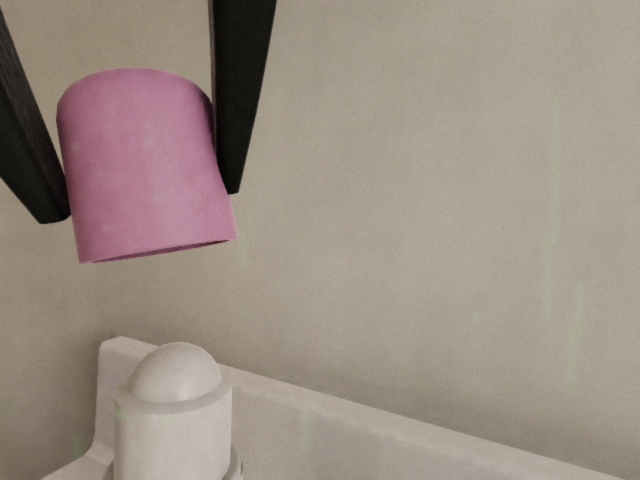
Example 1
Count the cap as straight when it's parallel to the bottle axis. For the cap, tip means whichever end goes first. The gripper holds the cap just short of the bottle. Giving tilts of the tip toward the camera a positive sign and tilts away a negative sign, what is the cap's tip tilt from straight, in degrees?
+10°

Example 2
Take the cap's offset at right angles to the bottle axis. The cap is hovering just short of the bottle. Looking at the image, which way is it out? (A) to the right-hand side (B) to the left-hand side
B

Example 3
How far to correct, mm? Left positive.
-3.2 mm

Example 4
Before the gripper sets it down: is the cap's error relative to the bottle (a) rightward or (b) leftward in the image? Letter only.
b

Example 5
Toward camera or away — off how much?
6.2 mm toward the camera.

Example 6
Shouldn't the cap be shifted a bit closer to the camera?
No

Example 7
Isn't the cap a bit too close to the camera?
Yes

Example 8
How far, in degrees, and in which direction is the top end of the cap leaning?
10° to the left

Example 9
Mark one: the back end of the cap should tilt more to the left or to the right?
right

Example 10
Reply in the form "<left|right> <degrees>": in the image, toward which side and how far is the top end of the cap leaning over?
left 10
